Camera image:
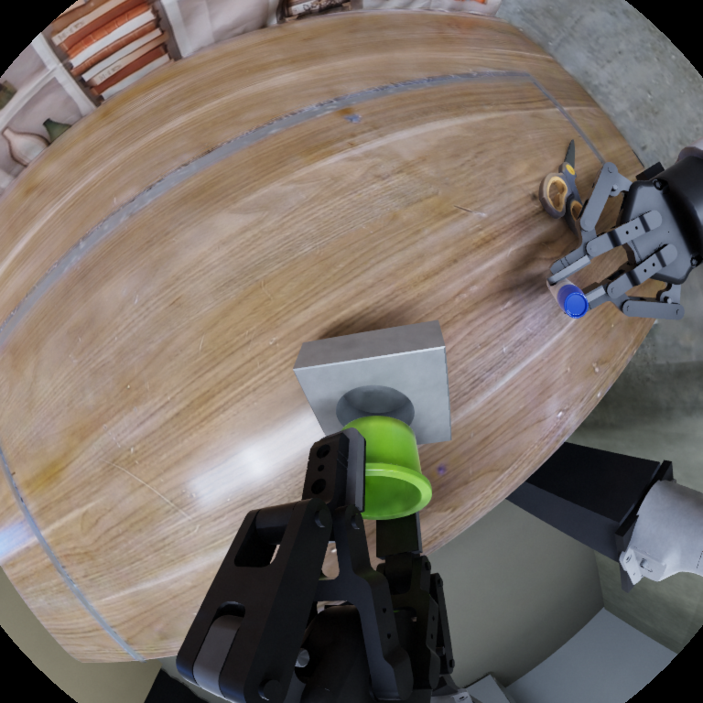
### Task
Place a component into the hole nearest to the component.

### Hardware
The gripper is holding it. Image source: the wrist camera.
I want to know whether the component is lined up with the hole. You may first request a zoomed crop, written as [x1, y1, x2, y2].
[280, 360, 440, 520]
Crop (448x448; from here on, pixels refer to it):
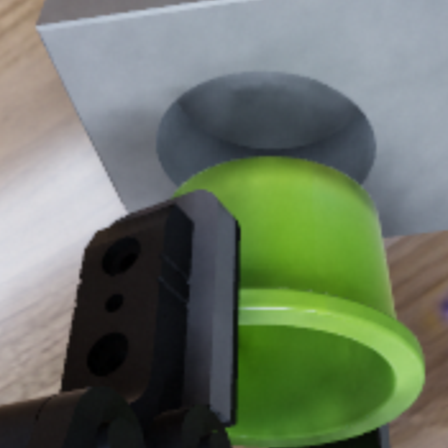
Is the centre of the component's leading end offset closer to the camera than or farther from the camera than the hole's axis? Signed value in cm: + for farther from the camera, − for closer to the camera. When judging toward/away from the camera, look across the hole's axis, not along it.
+0.28
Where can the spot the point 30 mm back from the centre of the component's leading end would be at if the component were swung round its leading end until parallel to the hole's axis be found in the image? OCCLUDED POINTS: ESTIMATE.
x=263, y=364
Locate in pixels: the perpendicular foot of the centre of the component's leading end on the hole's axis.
x=261, y=215
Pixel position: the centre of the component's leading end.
x=271, y=225
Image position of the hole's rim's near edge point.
x=269, y=71
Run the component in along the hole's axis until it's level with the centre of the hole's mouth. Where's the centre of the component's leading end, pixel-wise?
x=275, y=162
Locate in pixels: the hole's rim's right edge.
x=375, y=156
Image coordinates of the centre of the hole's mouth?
x=265, y=152
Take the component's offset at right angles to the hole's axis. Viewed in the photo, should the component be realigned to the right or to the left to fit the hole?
Left
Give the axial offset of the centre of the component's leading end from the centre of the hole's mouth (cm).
1.61 cm
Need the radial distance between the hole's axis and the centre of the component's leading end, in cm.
0.35 cm
